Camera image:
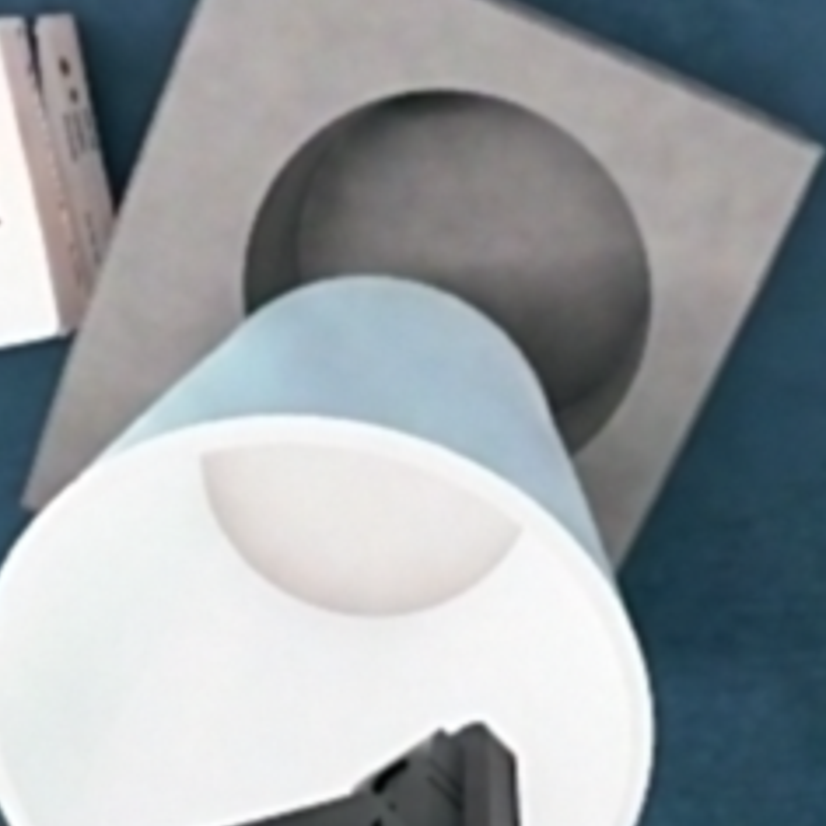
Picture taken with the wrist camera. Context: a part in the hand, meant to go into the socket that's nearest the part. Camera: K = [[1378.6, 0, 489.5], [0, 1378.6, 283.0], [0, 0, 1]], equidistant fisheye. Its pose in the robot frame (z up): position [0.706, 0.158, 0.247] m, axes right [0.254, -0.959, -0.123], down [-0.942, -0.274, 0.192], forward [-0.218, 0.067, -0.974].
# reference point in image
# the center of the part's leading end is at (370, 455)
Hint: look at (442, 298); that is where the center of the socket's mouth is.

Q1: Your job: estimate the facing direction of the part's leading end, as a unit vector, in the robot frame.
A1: [-0.02, 0.13, -0.99]
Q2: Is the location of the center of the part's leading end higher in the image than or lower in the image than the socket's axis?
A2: Lower
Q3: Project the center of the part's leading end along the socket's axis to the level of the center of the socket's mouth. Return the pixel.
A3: (375, 448)
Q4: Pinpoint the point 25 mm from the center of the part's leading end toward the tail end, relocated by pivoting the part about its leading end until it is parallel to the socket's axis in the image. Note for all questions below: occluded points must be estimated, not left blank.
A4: (339, 502)
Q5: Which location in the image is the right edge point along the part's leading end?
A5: (554, 455)
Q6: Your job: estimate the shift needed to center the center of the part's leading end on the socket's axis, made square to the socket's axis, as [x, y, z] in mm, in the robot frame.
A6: [30.9, -5.0, 0.0]
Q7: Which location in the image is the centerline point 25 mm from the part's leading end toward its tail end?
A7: (359, 505)
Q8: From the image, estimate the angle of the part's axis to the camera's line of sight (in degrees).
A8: 19.6°
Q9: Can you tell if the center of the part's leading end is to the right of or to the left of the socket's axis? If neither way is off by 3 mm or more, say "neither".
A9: Left
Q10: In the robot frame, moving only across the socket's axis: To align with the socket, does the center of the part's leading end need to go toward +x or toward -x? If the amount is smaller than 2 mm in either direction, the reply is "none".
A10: +x
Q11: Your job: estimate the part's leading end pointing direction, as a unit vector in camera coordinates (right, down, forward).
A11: [-0.01, -0.21, 0.98]
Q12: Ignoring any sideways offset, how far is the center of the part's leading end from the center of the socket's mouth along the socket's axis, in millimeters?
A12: Hard to tell from nearly end-on: roughly 0 to 18 mm. A look from the side would settle it.
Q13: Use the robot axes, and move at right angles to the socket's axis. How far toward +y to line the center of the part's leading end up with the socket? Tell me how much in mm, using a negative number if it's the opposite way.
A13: -5
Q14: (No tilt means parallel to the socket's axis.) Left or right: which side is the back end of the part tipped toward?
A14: Right
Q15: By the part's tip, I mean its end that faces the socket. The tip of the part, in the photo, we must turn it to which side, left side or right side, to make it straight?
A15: right
